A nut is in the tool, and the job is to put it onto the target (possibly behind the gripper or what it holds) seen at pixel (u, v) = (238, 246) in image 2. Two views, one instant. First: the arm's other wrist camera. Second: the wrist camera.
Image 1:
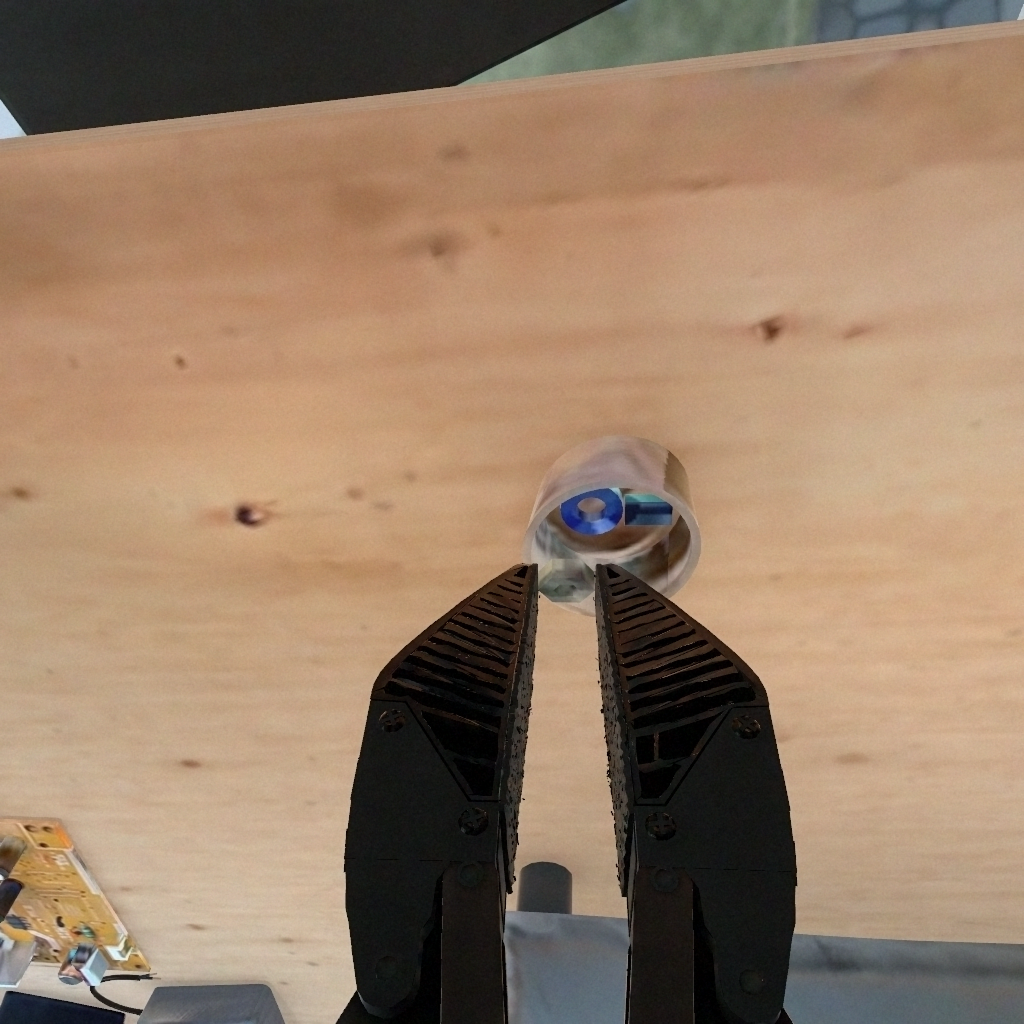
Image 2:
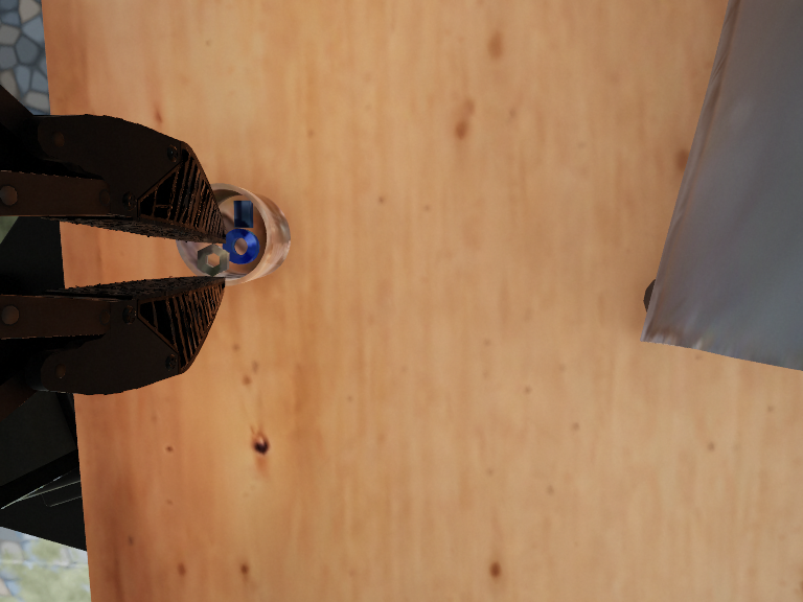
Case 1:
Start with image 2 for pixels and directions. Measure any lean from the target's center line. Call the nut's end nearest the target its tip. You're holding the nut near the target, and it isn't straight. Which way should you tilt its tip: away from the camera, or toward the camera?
toward

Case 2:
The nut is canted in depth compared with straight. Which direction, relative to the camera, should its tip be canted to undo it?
Toward the camera

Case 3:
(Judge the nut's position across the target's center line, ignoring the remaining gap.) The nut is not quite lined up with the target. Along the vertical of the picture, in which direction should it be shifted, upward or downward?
Upward

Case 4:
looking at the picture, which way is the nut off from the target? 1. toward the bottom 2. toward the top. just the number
1

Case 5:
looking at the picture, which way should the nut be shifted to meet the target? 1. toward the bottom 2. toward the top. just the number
2

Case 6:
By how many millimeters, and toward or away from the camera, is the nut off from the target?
1 mm toward the camera.
